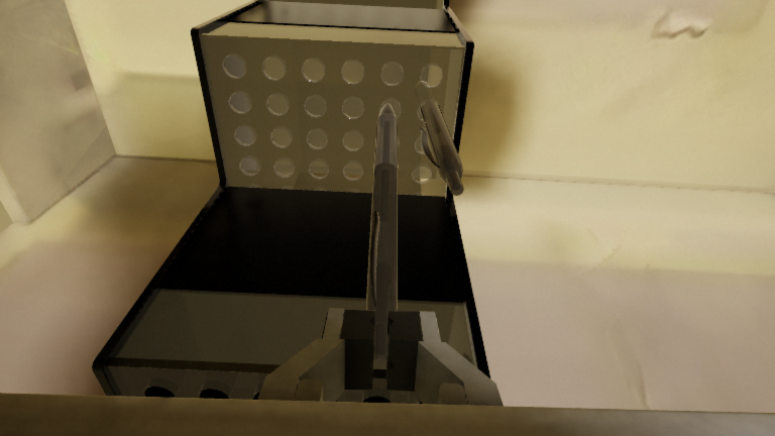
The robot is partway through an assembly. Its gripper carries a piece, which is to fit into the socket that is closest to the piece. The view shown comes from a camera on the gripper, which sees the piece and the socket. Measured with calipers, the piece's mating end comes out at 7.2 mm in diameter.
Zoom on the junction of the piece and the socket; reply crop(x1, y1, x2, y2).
crop(320, 60, 430, 170)
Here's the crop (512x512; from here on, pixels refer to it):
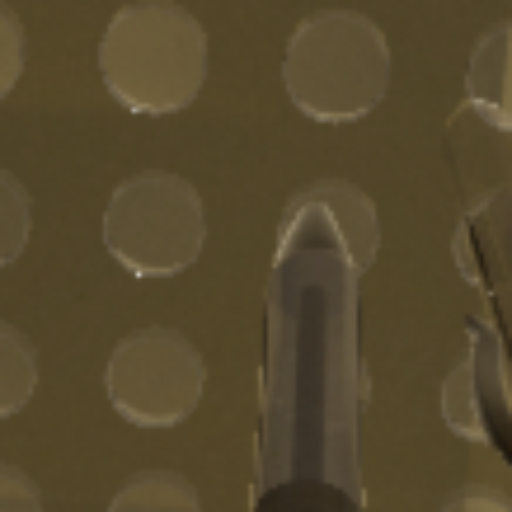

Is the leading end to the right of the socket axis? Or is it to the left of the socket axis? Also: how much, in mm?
2 mm left

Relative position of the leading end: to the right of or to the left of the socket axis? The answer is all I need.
Left

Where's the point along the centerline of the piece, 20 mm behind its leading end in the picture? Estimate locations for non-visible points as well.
[312, 312]

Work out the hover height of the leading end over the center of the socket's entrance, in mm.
3

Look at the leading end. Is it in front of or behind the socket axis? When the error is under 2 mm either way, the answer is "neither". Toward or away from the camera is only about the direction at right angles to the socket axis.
In front

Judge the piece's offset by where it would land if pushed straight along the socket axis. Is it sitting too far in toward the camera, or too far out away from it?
Too far in toward the camera

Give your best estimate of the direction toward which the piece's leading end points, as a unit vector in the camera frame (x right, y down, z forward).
[0.02, -0.72, 0.69]

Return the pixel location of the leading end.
[315, 211]

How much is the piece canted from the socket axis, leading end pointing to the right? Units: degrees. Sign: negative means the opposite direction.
-1

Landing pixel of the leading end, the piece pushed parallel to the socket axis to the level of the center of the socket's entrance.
[316, 204]

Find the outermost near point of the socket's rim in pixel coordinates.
[332, 191]

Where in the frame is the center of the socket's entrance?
[328, 237]

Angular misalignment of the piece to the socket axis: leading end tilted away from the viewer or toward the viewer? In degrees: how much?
12 degrees toward

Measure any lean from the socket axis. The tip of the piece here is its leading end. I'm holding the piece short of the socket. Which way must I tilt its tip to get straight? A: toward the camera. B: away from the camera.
B

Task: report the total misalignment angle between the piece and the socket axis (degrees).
12
